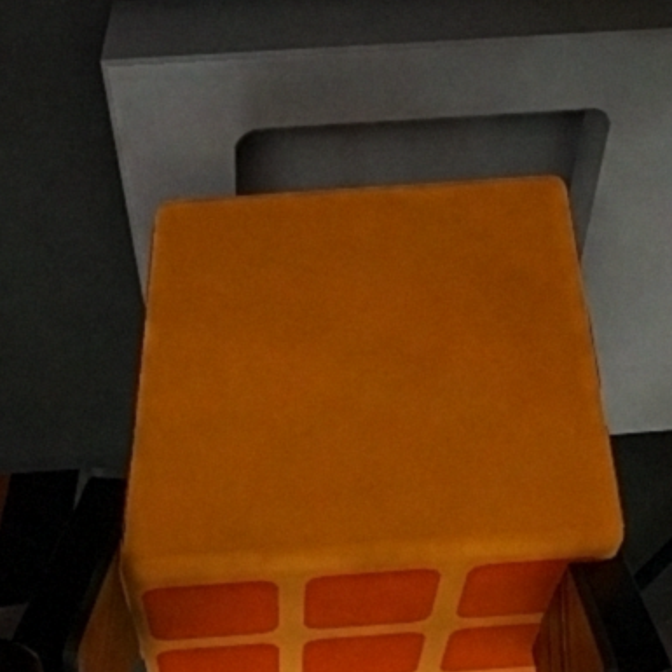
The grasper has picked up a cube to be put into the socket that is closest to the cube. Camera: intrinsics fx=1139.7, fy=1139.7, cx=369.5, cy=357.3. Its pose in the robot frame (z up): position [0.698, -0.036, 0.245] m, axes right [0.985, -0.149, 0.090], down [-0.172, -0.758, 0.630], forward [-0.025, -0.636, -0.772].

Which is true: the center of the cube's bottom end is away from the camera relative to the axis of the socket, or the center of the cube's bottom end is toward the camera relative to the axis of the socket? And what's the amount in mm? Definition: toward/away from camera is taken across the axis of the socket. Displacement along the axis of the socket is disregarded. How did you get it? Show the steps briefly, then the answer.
Leading end at [352, 304], socket at [409, 271]
Gap along the axis ≈ 14.6 mm
Pushed straight in, it lands at [345, 252]
Its miss has a component of 29.7 px toward the camera
Scale that way ≈ 4.94 px/mm
Offset = 29.7 / 4.94 = 6.0 mm
Final answer: 6.0 mm toward
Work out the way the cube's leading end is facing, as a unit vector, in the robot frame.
[0.06, 0.25, -0.97]
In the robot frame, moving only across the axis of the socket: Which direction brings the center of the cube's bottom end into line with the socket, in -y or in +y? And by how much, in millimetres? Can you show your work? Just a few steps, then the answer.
Move right ≈ 10.1 mm, along [1.00, -0.01, 0.00]
Move away from the camera ≈ 6.0 mm, along [-0.01, -1.00, 0.00]
y: 10.1 × -0.01 + 6.0 × -1.0 = -6.1 mm
Final answer: 6.1 mm -y
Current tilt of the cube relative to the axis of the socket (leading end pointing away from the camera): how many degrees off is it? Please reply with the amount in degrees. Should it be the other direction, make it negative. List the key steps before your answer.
Leading end at [352, 304]
50 mm back along its center line: [375, 605]
If it were straight, that would be at [384, 549]
The difference has a component of 64.3 px away from the camera
At about 5.18 px/mm, that's 64.3 / 5.18 = 12.4 mm
Its back end leans asin(12.4 / 50) = 14° that way, so its leading end points toward the camera
Final answer: -14
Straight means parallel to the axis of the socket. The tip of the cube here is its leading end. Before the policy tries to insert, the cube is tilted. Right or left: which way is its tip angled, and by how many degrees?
Right, 3 degrees
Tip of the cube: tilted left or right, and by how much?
Right by 3°
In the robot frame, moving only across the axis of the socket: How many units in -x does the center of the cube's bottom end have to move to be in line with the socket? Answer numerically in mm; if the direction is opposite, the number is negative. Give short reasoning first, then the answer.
Move right ≈ 10.1 mm, along [1.00, -0.01, 0.00]
Move away from the camera ≈ 6.0 mm, along [-0.01, -1.00, 0.00]
x: 10.1 × 1.0 + 6.0 × -0.01 = 10.0 mm
Final answer: -10.0
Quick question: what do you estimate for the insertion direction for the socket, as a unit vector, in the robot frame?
[0.00, 0.00, -1.00]
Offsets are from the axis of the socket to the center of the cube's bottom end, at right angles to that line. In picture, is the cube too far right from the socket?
No
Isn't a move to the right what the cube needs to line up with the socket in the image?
Yes
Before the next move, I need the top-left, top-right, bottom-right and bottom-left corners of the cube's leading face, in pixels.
[130, 196], [558, 168], [524, 389], [189, 412]
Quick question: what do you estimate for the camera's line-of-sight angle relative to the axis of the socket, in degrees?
36
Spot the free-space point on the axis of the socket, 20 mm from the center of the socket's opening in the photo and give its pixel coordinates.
[424, 345]
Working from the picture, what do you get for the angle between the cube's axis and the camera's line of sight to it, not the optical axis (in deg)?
51
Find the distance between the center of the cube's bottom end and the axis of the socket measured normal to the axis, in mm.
11.7
